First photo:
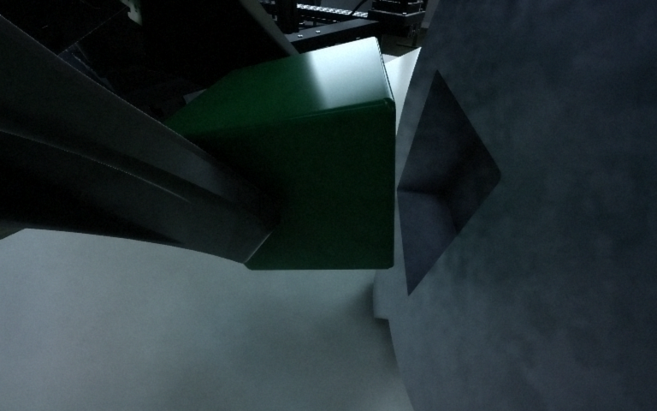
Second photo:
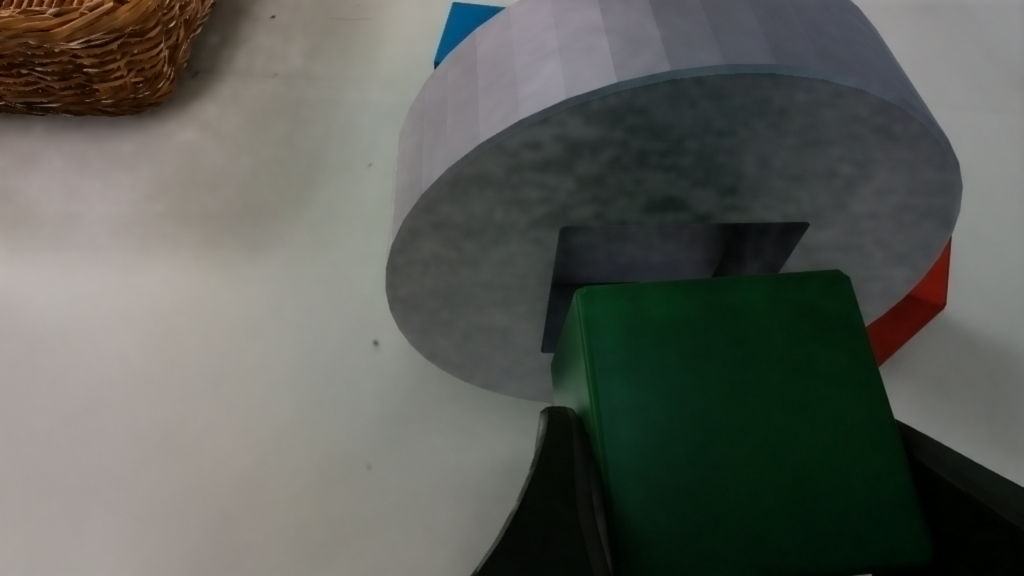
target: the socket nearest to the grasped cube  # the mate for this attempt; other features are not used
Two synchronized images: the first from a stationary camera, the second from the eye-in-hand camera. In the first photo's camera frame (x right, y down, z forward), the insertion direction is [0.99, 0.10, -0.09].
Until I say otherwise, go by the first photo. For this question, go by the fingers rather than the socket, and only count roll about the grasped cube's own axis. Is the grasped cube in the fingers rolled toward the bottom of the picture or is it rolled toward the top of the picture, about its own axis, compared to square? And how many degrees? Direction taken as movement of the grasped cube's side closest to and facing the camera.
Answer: 0.9° up

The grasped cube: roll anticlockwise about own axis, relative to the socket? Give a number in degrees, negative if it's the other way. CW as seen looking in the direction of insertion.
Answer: 1.1

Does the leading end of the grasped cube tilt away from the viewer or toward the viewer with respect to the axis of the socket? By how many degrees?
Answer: 5.7° toward

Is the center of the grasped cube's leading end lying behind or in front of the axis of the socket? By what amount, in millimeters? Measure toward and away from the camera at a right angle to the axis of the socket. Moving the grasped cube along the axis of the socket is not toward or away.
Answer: 5 mm in front

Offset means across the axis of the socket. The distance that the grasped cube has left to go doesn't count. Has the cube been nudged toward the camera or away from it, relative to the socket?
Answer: Toward it

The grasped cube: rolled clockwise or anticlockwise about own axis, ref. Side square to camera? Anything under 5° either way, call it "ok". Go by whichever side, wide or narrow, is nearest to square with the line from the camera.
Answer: Clockwise

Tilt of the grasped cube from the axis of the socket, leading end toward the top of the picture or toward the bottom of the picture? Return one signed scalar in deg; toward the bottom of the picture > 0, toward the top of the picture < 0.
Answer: -11.1
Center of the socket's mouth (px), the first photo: (421, 186)
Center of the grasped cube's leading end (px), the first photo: (386, 154)
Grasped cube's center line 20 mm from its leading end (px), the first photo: (321, 161)
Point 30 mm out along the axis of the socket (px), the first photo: (330, 178)
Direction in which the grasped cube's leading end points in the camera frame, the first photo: [0.97, -0.07, -0.22]
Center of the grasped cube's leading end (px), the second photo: (675, 322)
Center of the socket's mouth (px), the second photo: (658, 296)
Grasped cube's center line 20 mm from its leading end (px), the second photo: (693, 416)
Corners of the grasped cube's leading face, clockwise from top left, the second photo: (575, 284), (849, 265), (744, 348), (549, 362)
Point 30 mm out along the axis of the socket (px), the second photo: (684, 414)
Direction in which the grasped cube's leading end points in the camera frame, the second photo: [-0.09, -0.92, 0.38]
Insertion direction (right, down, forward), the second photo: [-0.06, -0.82, 0.57]
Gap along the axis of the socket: 13 mm
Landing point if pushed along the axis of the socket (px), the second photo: (663, 270)
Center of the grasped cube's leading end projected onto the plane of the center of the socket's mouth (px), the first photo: (432, 157)
